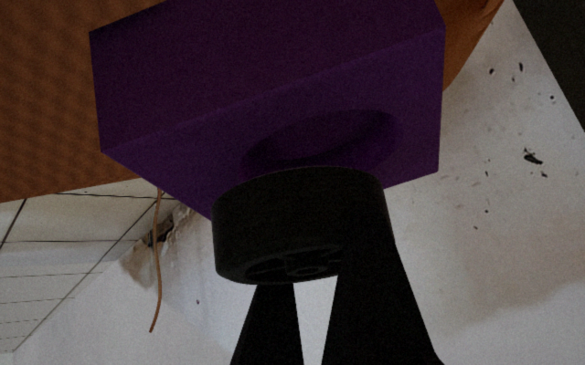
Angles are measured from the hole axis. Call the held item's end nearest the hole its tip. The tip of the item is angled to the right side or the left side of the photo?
It is angled to the right side.
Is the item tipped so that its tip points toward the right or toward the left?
Its tip points toward the right.
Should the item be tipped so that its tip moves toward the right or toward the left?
Its tip should move toward the left.
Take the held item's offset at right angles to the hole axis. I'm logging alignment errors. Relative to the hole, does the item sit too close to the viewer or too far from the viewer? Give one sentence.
It sits too close to the viewer.
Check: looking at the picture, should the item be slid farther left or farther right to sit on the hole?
Farther right
